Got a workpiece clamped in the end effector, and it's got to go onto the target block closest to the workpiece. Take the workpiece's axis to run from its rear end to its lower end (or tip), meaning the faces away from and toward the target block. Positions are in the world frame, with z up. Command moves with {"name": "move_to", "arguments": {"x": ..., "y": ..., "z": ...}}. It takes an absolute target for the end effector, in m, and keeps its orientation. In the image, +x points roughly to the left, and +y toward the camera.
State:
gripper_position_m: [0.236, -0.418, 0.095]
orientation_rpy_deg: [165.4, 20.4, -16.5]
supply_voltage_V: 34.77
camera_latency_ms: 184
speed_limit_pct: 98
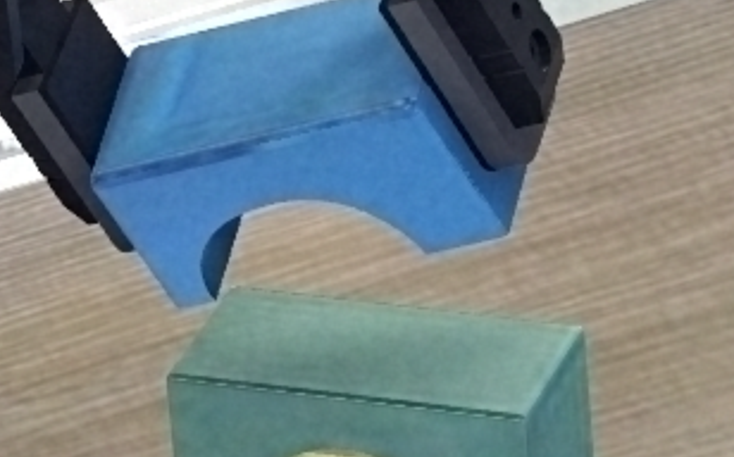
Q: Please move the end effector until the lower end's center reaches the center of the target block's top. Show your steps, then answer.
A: Now at [0.236, -0.418, 0.095]
Move by [0.000, 0.000, -0.027]
x: 0.236 + 0.000 = 0.236
y: -0.418 + 0.000 = -0.418
z: 0.095 - 0.027 = 0.068
So: {"name": "move_to", "arguments": {"x": 0.236, "y": -0.418, "z": 0.068}}
